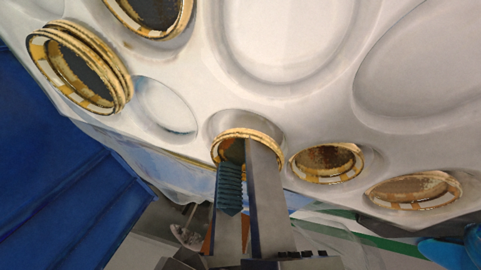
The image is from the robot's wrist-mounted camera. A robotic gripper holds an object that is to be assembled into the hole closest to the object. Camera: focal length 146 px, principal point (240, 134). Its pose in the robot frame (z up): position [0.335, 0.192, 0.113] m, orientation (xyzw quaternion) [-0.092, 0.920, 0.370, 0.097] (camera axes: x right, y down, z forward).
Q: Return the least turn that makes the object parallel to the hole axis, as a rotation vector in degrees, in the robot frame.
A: [0, 1, 0]

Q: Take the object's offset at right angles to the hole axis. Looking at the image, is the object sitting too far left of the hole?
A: No

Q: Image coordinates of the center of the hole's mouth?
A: (242, 145)

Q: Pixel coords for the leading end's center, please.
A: (246, 153)

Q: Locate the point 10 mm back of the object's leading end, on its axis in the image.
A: (244, 162)

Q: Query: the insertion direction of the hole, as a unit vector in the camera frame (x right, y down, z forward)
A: [0.25, -0.66, 0.71]

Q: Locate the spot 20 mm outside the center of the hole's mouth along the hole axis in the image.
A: (237, 160)

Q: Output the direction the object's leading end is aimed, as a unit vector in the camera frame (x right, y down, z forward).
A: [0.23, -0.66, 0.71]

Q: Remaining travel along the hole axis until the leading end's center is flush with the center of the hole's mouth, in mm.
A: 9.8 mm

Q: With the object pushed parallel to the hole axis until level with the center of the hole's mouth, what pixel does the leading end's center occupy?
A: (249, 146)
